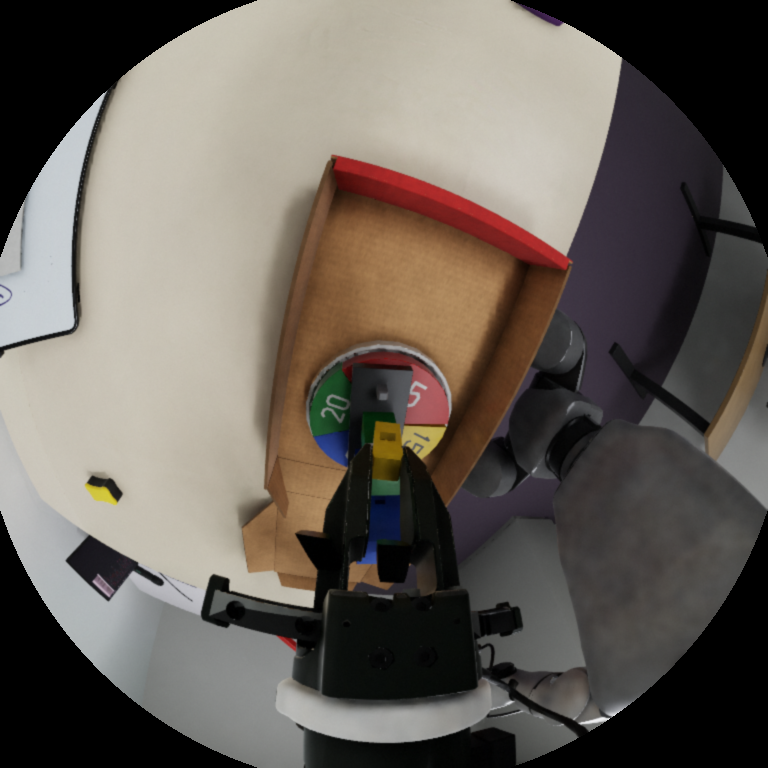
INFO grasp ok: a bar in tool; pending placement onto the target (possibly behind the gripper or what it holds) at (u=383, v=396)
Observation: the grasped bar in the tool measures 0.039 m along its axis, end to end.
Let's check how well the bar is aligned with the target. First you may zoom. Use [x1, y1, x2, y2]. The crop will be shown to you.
[330, 370, 460, 500]
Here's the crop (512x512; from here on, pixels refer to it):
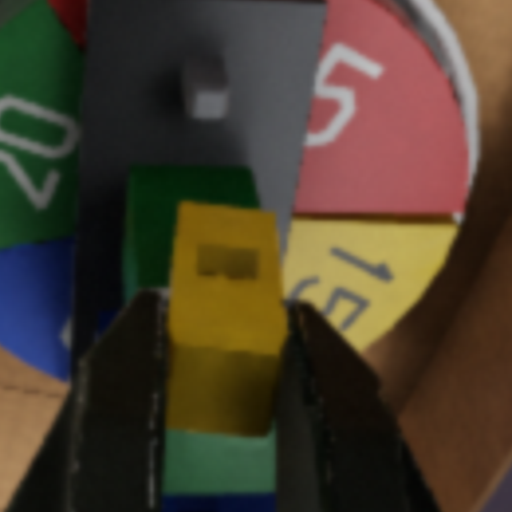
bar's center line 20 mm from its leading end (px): (221, 314)
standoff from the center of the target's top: 24.2 mm
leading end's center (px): (221, 249)
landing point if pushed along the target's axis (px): (206, 160)
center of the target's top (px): (209, 106)

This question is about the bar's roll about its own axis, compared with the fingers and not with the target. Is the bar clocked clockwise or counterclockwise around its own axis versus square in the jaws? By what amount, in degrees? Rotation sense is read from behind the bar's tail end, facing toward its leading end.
1° clockwise

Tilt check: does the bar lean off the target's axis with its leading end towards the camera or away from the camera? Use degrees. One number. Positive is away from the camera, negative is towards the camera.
13

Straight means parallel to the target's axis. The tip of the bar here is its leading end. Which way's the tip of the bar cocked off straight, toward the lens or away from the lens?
Away

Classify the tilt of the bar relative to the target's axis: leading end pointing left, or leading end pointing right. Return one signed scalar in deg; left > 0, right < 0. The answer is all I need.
-4

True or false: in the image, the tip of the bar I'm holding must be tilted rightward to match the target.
False

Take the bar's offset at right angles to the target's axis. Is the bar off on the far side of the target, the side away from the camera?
Yes

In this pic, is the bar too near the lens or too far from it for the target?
Too far

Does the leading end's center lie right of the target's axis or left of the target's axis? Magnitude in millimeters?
2.1 mm left

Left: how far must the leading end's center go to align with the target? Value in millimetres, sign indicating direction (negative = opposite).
-2.1

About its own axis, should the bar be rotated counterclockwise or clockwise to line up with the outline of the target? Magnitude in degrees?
2° counterclockwise
